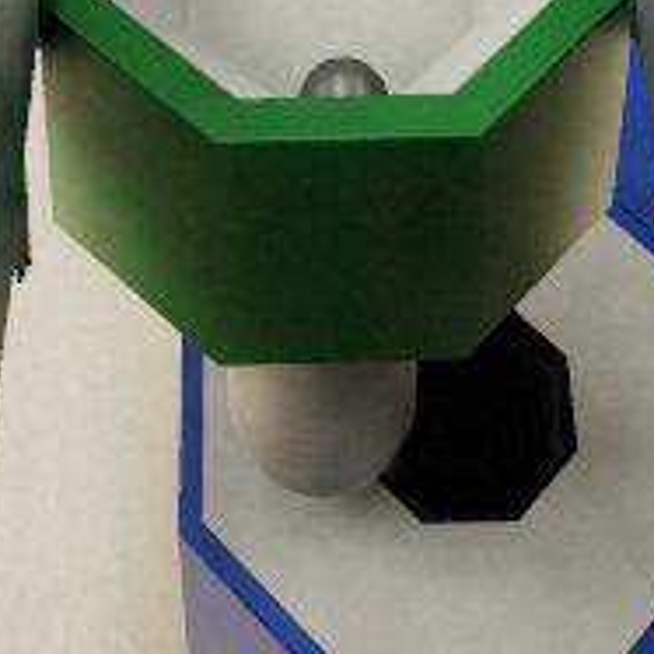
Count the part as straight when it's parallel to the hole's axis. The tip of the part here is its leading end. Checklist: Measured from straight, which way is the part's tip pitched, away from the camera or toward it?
The tip is pitched 10° toward the camera.
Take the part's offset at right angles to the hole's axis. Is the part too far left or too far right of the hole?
left
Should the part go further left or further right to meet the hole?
right
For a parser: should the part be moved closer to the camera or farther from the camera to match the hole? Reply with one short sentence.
It should be moved farther from the camera.
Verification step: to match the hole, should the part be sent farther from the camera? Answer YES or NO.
YES
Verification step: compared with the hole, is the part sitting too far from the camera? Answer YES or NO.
NO
